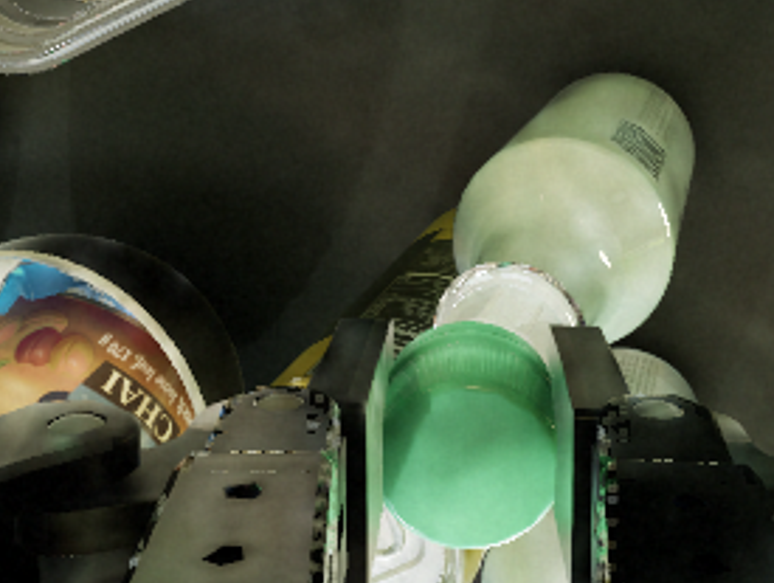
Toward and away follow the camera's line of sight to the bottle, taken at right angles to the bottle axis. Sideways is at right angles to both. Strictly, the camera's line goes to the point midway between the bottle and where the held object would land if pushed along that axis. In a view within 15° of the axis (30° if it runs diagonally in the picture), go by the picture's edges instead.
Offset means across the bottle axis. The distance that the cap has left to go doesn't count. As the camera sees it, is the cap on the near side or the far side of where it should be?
the near side
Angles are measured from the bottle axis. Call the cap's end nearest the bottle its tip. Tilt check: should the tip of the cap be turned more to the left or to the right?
right
